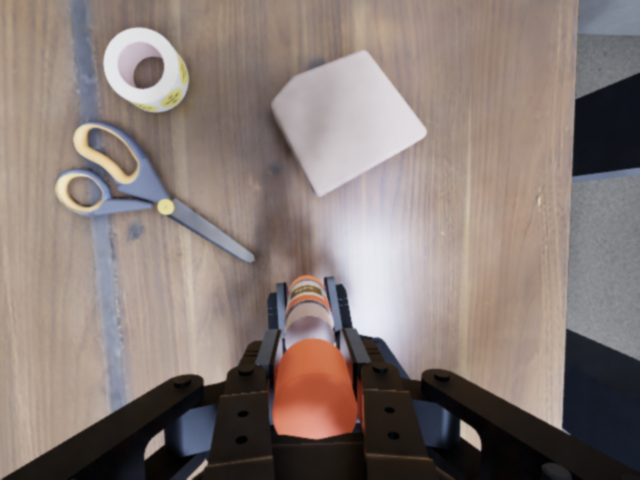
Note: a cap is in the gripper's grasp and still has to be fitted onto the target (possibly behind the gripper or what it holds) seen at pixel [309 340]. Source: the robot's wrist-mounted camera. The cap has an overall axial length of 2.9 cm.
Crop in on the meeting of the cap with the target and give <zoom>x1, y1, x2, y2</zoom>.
<zoom>220, 290, 400, 470</zoom>
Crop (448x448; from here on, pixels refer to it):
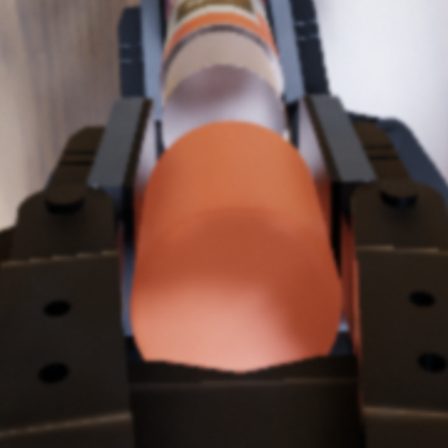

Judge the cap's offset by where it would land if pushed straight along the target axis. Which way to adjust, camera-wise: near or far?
Near.
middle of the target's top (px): (223, 125)
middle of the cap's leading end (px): (230, 203)
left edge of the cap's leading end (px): (144, 210)
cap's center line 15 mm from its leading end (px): (233, 253)
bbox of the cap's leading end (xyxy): [144, 120, 315, 285]
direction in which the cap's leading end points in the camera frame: [-0.05, -0.08, 1.00]
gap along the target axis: 28.5 mm
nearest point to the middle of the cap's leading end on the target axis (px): (227, 193)
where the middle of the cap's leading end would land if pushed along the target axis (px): (226, 134)
